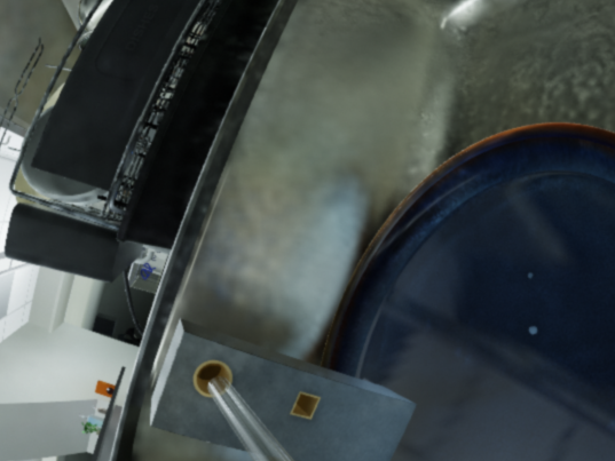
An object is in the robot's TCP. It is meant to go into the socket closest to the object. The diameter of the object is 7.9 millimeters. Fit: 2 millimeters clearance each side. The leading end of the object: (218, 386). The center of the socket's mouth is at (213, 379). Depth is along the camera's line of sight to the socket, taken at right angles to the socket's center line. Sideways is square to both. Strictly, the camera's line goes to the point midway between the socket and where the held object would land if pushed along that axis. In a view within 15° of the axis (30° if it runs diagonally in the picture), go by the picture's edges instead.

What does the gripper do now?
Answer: Swing the object's back end 5 deg to the left and 7 deg nearer to the camera, pivoting on its leading end. Move the object 3.0 mm nearer to the camera. Then push it straight in.

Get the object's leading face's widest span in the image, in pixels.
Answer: 22

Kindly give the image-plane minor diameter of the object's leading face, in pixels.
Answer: 19

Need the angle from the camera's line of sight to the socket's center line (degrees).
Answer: 20

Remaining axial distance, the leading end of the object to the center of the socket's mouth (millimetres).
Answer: 0.7 mm

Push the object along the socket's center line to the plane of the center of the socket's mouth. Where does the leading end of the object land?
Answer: (217, 385)

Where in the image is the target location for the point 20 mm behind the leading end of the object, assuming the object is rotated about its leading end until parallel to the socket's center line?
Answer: (228, 407)
